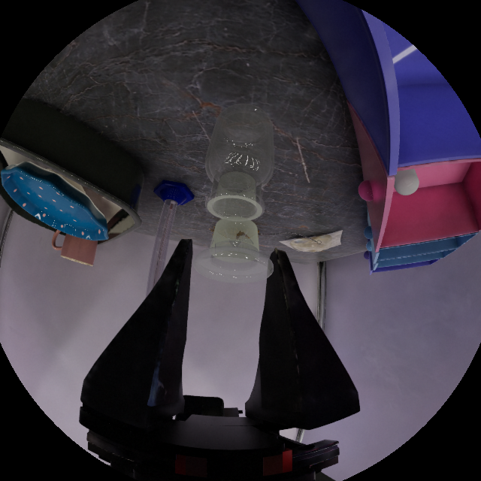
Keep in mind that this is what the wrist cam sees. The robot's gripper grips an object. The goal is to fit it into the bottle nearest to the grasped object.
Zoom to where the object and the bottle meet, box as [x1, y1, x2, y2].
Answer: [170, 150, 310, 290]
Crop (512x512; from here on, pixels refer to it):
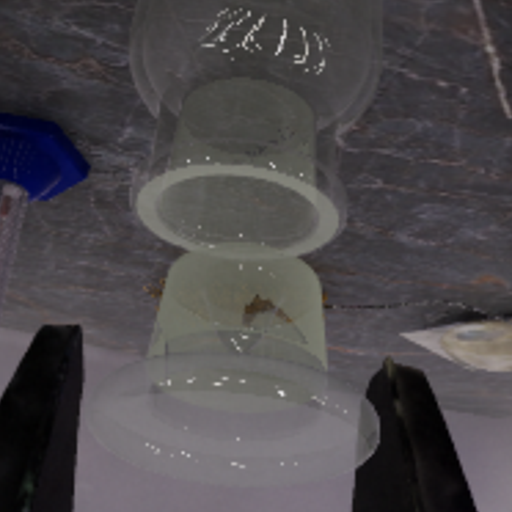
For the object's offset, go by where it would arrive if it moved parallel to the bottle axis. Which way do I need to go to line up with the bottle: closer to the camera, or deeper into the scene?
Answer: Deeper into the scene.
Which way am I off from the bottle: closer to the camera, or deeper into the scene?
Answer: Closer to the camera.
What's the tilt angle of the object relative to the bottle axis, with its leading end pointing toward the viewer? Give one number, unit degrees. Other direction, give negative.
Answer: -12.2
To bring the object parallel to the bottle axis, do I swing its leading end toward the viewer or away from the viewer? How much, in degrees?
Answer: Toward, 12.2 degrees
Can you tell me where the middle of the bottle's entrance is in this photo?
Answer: [236, 217]
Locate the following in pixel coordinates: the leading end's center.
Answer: [243, 289]
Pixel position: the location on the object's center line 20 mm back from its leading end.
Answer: [232, 418]
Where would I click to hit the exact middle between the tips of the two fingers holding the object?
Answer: [227, 423]
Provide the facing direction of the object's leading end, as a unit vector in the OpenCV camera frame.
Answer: [0.06, -0.86, 0.50]
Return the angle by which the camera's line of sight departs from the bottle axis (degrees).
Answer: 62.7 degrees
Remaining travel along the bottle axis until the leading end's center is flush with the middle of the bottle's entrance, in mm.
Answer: 12.9 mm
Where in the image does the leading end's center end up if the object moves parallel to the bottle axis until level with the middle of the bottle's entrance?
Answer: [251, 210]
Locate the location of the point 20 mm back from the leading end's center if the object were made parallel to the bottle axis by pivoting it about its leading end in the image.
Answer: [230, 426]
